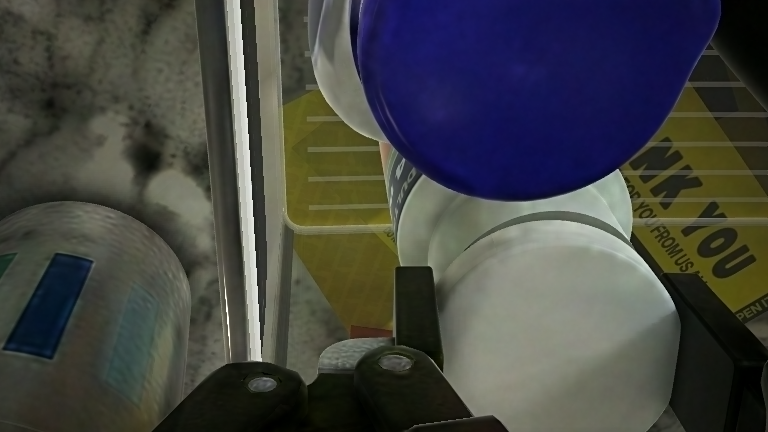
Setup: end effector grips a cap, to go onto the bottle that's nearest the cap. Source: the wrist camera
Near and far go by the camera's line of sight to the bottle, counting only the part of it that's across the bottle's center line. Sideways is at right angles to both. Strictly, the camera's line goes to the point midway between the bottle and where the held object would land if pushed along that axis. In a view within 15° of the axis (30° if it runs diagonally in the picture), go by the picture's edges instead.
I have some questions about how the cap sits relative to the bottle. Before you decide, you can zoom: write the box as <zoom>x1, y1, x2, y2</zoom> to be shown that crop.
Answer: <zoom>408, 72, 768, 432</zoom>
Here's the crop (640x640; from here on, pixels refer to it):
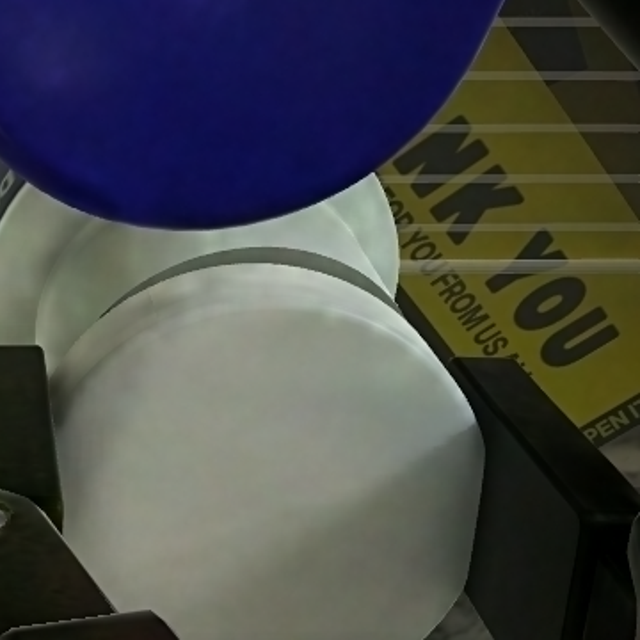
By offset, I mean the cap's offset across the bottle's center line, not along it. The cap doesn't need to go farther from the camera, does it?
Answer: No, it doesn't.
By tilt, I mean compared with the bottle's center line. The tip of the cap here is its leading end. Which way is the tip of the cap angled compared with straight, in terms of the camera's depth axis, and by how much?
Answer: Away from the camera, 12°
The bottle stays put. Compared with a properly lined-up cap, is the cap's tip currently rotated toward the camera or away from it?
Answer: The tip is rotated 12° away from the camera.
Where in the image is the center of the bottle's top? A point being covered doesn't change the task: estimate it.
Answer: (239, 408)
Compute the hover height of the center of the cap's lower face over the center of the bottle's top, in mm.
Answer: 6.7
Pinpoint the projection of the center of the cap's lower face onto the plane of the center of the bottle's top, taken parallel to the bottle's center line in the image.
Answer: (227, 429)
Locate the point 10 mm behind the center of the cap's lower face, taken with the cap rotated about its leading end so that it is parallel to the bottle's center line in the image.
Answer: (264, 528)
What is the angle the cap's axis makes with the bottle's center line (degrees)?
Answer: 12
